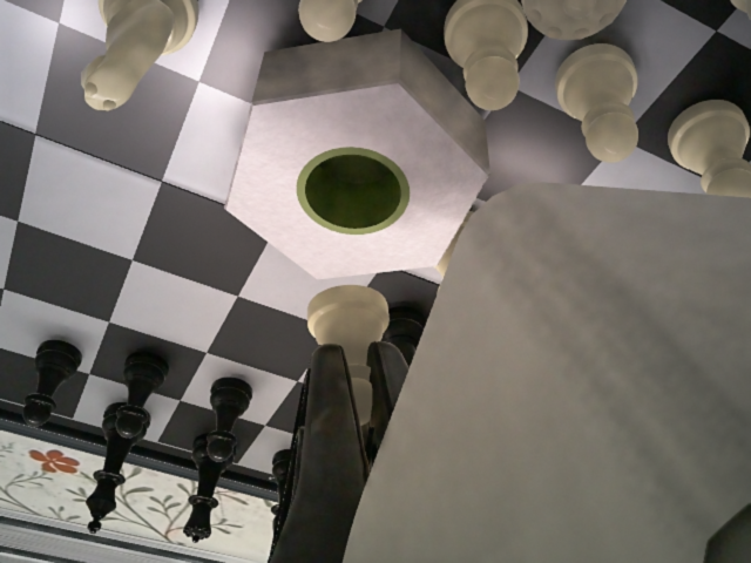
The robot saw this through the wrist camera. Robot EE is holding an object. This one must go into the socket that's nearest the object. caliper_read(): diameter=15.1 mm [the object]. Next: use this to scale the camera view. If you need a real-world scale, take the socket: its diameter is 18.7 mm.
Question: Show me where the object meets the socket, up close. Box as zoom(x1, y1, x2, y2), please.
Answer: zoom(150, 150, 520, 520)
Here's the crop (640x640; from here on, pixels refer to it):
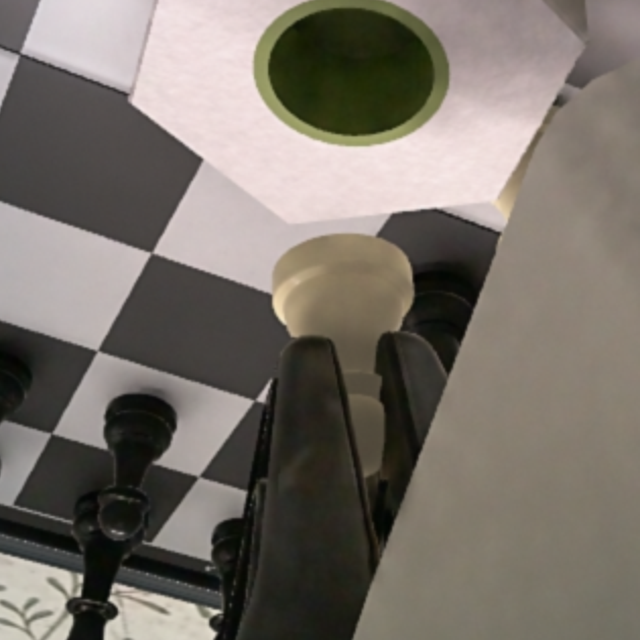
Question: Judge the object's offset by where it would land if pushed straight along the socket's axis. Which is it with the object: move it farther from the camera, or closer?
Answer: Move it closer to the camera, 10.7 mm.
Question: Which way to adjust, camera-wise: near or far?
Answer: Near.
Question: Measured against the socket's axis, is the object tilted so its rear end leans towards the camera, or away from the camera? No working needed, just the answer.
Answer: away
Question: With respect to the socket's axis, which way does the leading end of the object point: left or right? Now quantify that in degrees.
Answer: left, 7.3°
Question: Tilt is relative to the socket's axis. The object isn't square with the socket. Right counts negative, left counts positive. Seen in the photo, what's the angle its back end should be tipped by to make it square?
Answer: 7.3°
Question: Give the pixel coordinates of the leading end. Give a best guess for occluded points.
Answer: (341, 273)
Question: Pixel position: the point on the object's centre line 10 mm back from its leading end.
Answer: (347, 352)
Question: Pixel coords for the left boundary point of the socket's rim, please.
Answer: (267, 67)
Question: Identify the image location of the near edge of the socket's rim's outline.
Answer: (356, 7)
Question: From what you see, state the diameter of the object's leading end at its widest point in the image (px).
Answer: 140 px
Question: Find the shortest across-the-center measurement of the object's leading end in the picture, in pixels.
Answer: 80 px
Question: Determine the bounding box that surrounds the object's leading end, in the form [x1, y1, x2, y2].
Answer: [272, 231, 410, 311]
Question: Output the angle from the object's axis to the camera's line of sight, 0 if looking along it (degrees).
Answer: 55.1°
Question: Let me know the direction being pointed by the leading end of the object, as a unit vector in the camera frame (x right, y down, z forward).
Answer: [-0.08, -0.80, 0.60]
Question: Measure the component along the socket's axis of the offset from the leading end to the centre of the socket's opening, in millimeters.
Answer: 20.4 mm
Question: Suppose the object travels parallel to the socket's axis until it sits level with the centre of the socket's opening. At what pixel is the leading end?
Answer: (352, 144)
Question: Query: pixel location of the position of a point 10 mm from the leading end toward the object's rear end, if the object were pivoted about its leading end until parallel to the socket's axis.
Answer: (335, 345)
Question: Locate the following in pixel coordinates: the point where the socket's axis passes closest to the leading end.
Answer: (339, 203)
